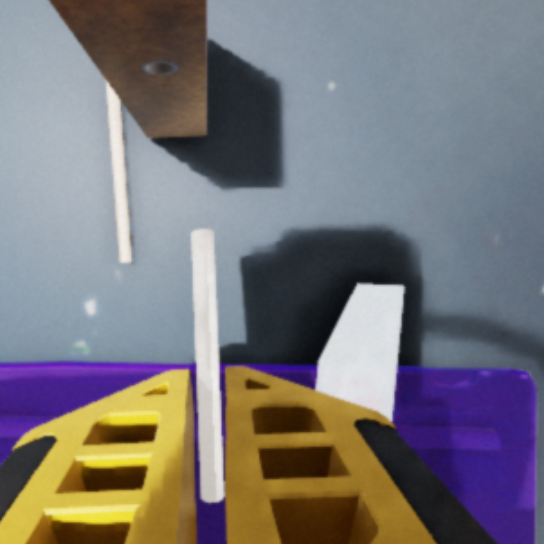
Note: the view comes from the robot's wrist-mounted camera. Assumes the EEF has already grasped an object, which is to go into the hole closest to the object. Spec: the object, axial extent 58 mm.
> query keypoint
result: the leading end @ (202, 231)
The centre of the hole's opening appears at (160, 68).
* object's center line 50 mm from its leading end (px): (211, 462)
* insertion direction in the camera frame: [-0.04, -0.99, -0.16]
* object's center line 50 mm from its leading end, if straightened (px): (212, 440)
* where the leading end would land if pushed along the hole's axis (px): (195, 81)
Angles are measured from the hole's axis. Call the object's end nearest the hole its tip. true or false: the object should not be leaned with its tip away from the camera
true
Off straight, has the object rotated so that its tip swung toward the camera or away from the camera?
Away from the camera
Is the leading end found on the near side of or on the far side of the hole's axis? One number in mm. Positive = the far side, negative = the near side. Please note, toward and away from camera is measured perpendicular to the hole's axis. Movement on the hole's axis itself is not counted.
8.2
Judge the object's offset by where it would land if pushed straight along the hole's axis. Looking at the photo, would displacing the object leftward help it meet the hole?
Yes
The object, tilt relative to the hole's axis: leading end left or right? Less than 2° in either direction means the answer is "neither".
neither
